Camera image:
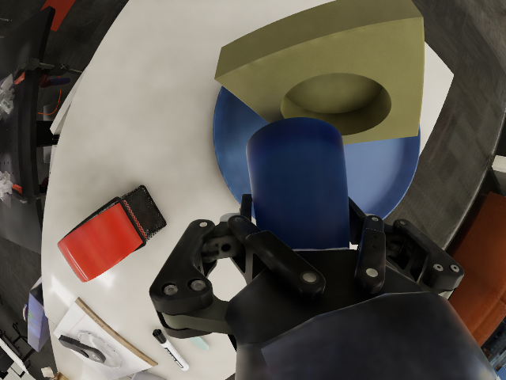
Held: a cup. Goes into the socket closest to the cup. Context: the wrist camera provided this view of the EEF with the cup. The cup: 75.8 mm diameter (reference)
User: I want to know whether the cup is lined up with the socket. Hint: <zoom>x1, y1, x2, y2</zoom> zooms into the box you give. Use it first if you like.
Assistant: <zoom>180, 30, 440, 290</zoom>
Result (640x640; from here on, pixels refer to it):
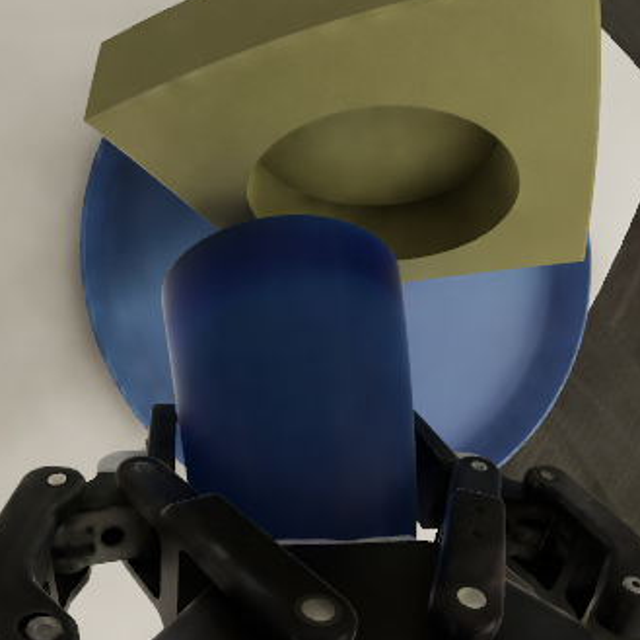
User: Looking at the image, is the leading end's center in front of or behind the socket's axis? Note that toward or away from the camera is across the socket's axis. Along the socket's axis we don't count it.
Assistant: behind
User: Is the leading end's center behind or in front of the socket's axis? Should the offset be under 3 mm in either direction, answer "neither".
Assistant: behind
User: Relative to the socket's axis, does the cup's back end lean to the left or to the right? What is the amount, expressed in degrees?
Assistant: right, 8°
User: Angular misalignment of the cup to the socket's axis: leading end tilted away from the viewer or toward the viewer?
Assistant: away
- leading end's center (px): (282, 294)
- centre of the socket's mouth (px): (385, 199)
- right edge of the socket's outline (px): (515, 202)
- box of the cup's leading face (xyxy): [161, 213, 399, 351]
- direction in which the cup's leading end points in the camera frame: [-0.02, -0.92, 0.40]
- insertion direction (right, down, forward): [0.07, -0.97, 0.22]
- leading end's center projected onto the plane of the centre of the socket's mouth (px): (282, 249)
